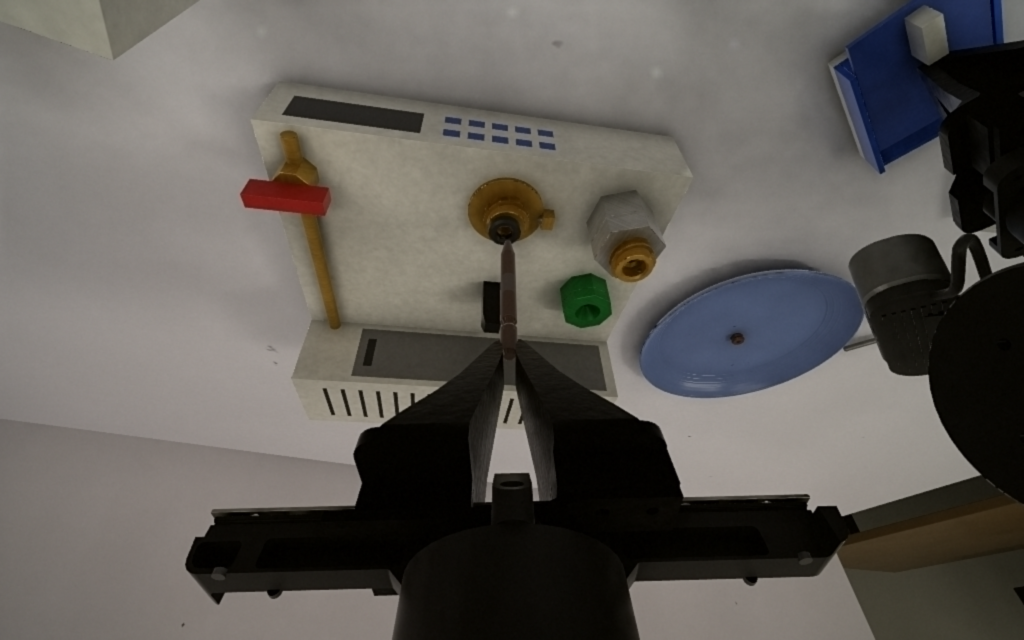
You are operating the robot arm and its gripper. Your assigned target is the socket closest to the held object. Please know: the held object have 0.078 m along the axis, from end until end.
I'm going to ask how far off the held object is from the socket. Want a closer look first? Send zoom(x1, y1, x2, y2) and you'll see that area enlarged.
zoom(460, 190, 560, 290)
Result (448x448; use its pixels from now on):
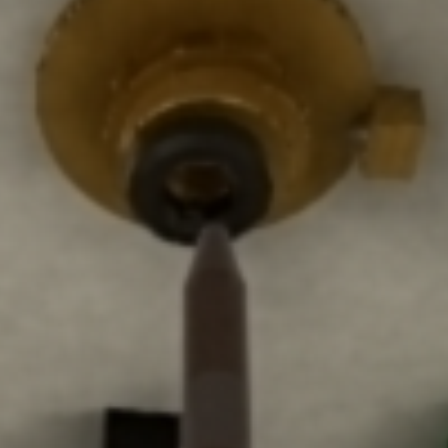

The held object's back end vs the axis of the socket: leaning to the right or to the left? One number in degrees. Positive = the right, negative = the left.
-1

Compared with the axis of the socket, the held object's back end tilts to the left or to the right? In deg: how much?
left, 1°

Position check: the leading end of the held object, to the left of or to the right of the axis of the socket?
right

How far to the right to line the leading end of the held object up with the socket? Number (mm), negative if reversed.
-1.5

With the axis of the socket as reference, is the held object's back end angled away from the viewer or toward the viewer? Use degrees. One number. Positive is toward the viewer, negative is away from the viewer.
2

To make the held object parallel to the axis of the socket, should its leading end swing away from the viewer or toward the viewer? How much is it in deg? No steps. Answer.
toward, 2°

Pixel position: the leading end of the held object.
(214, 234)

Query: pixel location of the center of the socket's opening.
(200, 198)

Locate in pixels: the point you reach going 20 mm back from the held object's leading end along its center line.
(215, 344)

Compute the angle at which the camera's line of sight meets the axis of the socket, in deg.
39°

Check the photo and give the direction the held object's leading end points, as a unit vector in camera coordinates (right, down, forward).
[-0.01, -0.75, 0.66]

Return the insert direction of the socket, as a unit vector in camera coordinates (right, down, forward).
[-0.03, -0.77, 0.64]

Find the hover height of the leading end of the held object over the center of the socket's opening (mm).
6.5 mm

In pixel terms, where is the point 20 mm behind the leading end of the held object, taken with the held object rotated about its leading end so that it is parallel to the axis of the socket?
(217, 348)

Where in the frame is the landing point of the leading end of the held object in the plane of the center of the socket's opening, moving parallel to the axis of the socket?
(213, 200)
